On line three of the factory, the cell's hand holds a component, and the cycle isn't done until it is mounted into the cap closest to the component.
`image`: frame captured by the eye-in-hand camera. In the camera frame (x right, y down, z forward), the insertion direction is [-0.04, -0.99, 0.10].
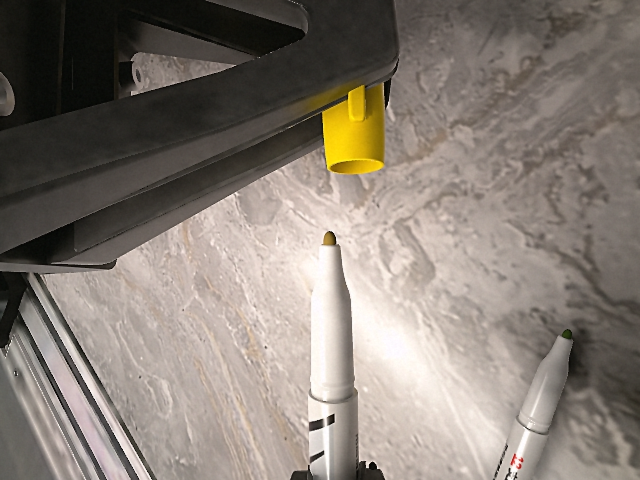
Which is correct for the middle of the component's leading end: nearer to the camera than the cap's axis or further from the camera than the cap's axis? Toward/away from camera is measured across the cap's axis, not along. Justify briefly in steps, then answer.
Leading end at x=329, y=230, cap at x=355, y=167
Gap along the axis ≈ 11.6 mm
Pushed straight in, it lands at x=327, y=172
Its miss has a component of 3.7 px further from the camera
Scale that way ≈ 1.35 px/mm
Offset = 3.7 / 1.35 = 2.7 mm
Answer: further

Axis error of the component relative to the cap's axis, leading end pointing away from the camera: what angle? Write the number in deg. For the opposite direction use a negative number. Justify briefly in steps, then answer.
If it were straight, the component would be seen about 83° from end-on
It's seen about 94° from end-on
Its back end leans 94 - 83 = 11° further from the camera, so its leading end points nearer to the camera
Answer: -11

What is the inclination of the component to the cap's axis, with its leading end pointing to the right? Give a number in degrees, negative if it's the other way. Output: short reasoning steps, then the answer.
Leading end at x=329, y=230
30 mm back along its center line: x=332, y=380
If it were straight, that would be at x=335, y=390
The difference has a component of 3.8 px to the left
At about 5.17 px/mm, that's 3.8 / 5.17 = 0.7 mm
Its back end leans asin(0.7 / 30) = 1° that way, so its leading end points to the right
Answer: 1
